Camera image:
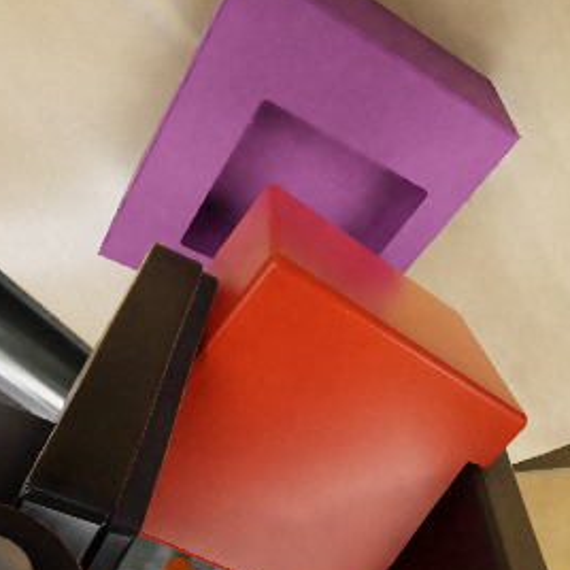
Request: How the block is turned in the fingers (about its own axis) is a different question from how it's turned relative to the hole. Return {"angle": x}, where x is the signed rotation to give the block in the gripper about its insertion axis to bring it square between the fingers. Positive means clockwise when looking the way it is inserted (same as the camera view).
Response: {"angle": -6.0}
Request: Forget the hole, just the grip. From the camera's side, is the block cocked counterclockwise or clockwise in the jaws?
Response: clockwise
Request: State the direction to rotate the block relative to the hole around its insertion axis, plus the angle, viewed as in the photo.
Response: counterclockwise, 6.8°
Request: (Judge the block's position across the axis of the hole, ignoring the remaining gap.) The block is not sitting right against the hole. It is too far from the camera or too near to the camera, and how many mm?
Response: Too near to the camera, by 3 mm.
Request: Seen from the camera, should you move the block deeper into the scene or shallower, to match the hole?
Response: Deeper
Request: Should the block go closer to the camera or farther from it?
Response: Farther
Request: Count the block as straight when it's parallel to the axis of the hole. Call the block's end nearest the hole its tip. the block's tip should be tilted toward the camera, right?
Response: yes
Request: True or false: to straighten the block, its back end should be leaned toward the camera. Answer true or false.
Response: false
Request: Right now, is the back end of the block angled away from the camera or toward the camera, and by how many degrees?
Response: Toward the camera, 16.4 degrees
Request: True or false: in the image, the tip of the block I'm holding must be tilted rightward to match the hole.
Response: True
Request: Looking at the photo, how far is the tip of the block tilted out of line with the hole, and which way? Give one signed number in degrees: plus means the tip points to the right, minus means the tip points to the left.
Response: -3.9°
